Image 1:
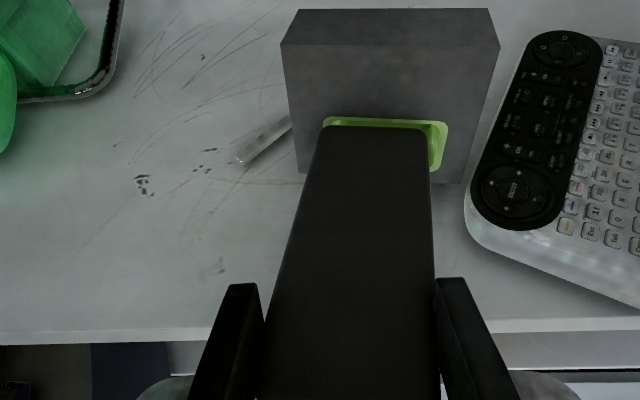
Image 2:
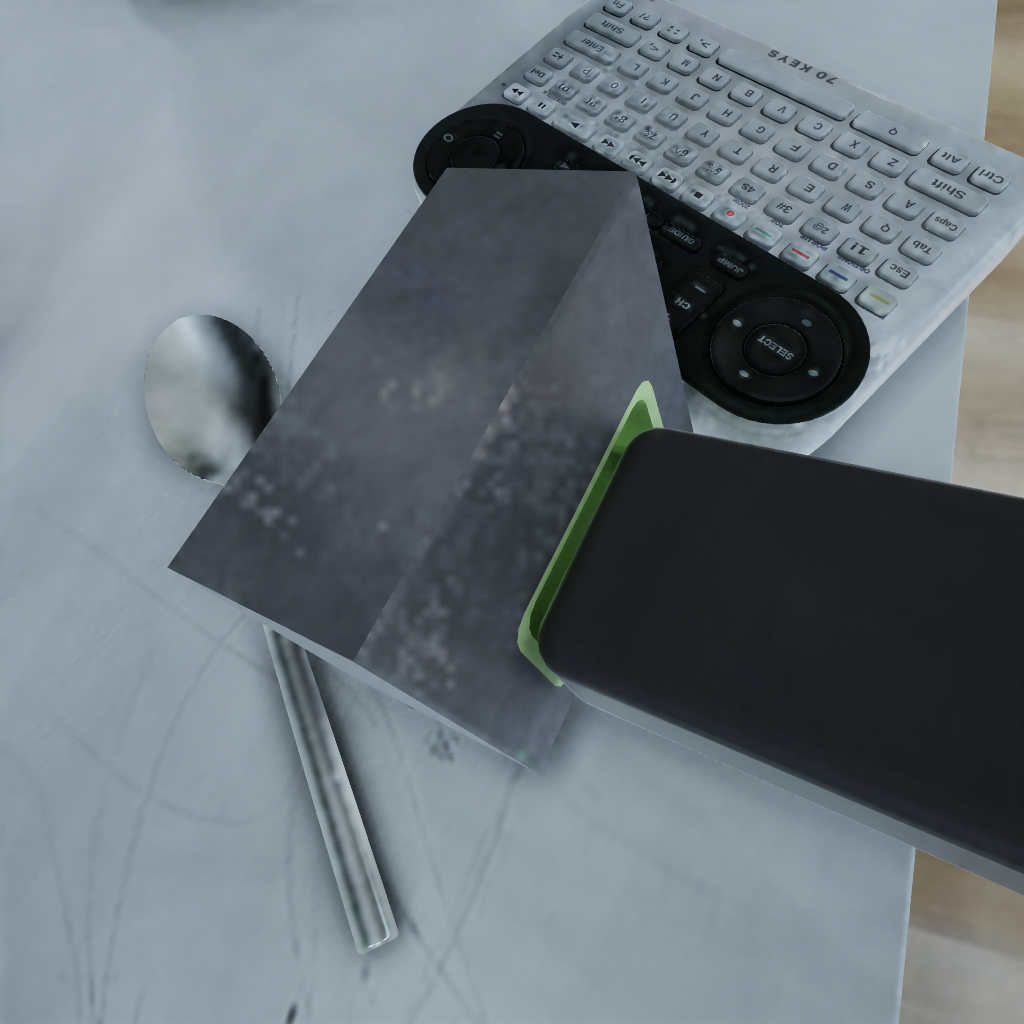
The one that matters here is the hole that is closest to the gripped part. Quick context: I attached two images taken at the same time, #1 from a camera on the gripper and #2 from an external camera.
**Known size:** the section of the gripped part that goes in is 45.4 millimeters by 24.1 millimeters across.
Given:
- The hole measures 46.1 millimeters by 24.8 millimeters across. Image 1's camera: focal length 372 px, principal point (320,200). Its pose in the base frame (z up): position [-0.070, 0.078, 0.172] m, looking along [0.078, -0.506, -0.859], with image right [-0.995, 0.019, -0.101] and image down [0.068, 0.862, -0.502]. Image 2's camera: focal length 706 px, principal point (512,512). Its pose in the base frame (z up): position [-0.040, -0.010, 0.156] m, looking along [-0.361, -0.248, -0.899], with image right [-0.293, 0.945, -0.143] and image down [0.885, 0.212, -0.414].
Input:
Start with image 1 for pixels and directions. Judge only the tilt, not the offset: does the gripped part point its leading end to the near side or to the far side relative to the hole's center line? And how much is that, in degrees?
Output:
1° to the far side

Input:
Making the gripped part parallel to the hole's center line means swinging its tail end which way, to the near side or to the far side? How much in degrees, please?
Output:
1° to the far side

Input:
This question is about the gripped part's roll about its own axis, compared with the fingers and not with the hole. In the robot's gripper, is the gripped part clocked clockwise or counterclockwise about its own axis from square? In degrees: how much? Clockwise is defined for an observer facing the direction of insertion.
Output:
1° clockwise

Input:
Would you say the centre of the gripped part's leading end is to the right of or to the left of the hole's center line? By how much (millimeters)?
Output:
4.4 mm left

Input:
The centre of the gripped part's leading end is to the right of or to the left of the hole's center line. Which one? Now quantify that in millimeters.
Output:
4.4 mm left
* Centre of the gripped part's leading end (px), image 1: (372,145)
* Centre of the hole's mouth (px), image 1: (382,145)
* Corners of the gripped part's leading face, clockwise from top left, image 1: (325,122), (423,126), (417,167), (327,162)
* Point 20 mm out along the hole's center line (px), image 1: (379,176)
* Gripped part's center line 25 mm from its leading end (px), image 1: (367,184)
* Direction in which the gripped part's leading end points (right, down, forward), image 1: [0.17, -0.72, 0.68]
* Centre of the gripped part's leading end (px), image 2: (598,556)
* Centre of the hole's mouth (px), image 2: (603,535)
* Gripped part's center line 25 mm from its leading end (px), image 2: (740,601)
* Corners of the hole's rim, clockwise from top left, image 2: (641,389), (664,466), (567,674), (523,626)
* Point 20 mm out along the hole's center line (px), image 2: (713,569)
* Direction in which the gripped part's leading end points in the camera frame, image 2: [-0.82, -0.25, 0.51]
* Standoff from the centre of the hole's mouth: 1.0 mm
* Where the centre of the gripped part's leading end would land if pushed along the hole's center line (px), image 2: (593,555)
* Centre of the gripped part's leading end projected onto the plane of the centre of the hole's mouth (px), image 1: (372,144)

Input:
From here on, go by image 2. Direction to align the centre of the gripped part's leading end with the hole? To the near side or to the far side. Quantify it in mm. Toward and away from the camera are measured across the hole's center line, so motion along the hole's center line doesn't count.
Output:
2.0 mm to the far side

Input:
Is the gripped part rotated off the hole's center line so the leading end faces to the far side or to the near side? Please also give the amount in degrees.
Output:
1° to the far side
